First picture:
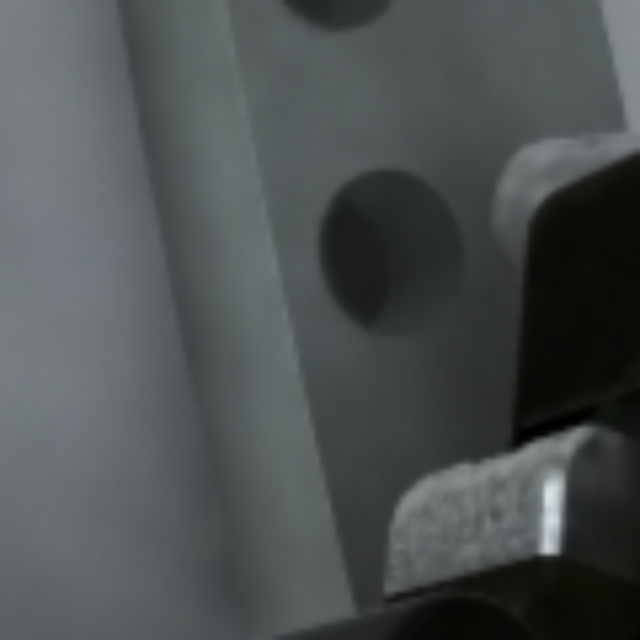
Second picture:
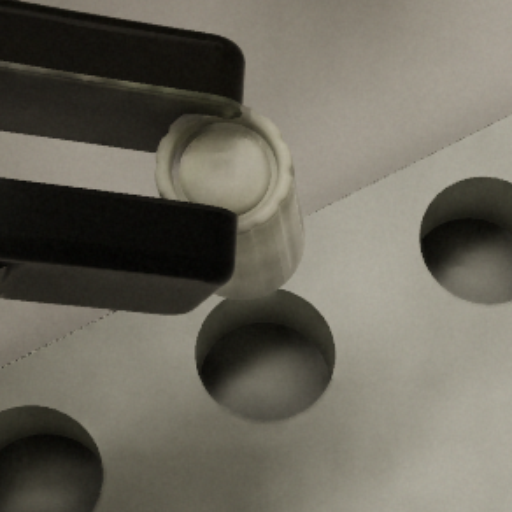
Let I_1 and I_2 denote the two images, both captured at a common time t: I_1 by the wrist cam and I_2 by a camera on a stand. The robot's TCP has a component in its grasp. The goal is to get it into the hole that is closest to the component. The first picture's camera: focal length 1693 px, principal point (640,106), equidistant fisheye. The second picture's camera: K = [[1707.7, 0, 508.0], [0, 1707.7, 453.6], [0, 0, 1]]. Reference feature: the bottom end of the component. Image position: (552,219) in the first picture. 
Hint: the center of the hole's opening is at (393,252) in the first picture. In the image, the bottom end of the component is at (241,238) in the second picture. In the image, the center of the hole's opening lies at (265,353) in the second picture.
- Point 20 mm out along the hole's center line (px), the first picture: (494,226)
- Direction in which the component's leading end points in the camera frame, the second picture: [-0.09, 0.12, 0.99]
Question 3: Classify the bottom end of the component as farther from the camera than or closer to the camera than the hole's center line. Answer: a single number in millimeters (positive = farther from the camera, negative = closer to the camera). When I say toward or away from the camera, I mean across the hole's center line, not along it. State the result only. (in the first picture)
-4.6
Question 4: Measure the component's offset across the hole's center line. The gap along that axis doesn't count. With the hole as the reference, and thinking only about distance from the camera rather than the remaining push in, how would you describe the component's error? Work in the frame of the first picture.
Closer to the camera than the target
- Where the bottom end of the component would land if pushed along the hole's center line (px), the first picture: (359,267)
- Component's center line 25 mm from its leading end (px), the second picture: (225,176)
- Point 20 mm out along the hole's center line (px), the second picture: (267,310)
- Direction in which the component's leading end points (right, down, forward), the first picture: [-0.68, 0.11, 0.73]
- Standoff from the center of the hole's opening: 35.8 mm
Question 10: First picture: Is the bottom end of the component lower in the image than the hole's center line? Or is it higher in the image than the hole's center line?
Lower
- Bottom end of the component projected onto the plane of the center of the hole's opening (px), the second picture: (243,327)
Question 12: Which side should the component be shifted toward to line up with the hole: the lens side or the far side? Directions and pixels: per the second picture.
the lens side
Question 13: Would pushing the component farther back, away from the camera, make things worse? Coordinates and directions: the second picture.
Yes
